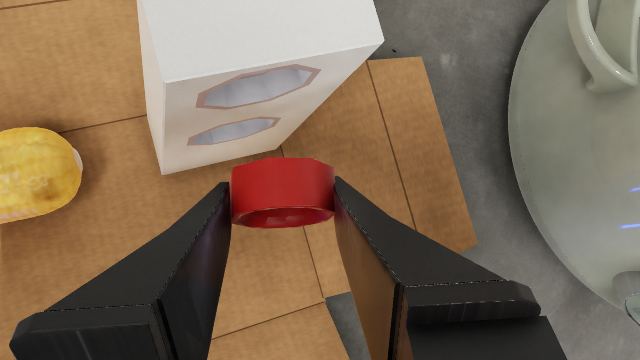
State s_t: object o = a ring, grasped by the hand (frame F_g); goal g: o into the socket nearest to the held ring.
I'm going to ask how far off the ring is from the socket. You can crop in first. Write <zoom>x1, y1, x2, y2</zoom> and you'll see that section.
<zoom>90, 10, 360, 280</zoom>
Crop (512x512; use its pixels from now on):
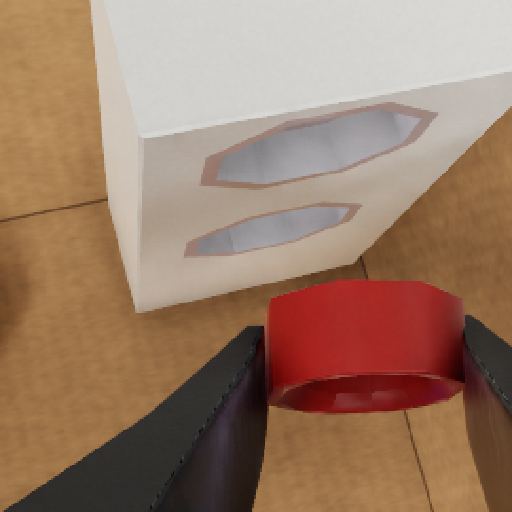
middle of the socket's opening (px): [318, 149]
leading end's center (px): [361, 308]
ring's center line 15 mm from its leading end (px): [366, 395]
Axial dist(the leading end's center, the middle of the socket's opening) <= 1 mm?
no
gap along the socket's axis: 27.8 mm
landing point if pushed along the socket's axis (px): [319, 153]
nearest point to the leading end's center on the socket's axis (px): [360, 307]
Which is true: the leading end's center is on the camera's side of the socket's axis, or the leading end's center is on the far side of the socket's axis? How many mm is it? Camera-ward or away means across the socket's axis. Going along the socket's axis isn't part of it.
far side, 2.7 mm
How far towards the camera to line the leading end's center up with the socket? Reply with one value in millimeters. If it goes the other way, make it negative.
+2.7
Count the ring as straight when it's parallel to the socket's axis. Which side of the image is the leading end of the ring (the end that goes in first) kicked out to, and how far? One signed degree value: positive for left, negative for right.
-11.6°
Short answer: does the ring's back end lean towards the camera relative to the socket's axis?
yes
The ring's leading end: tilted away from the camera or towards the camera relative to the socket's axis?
away
